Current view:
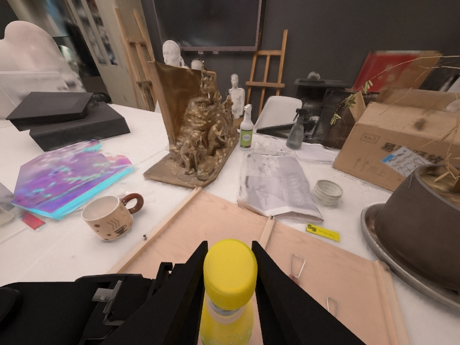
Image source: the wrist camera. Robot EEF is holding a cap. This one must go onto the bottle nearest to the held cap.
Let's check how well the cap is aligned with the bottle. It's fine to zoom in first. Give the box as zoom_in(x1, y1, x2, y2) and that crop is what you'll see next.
zoom_in(170, 235, 280, 345)
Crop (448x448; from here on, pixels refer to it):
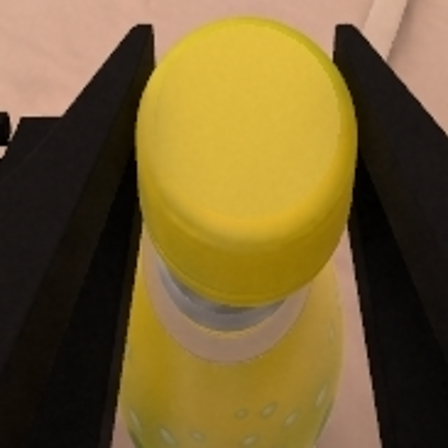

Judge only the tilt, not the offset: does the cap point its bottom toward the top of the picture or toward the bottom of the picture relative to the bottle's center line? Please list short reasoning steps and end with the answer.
Bottom at (245, 172)
10 mm back along its center line: (246, 139)
If it were straight, that would be at (246, 147)
The difference has a component of 8.8 px toward the top of the picture
At about 8.08 px/mm, that's 8.8 / 8.08 = 1.1 mm
Its top leans asin(1.1 / 10) = 6° that way, so its bottom points toward the bottom of the picture
Answer: Down
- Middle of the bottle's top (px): (228, 215)
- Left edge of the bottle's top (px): (154, 215)
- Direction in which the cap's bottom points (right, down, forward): [-0.01, 0.85, 0.53]
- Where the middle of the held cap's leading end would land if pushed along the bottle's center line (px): (243, 215)
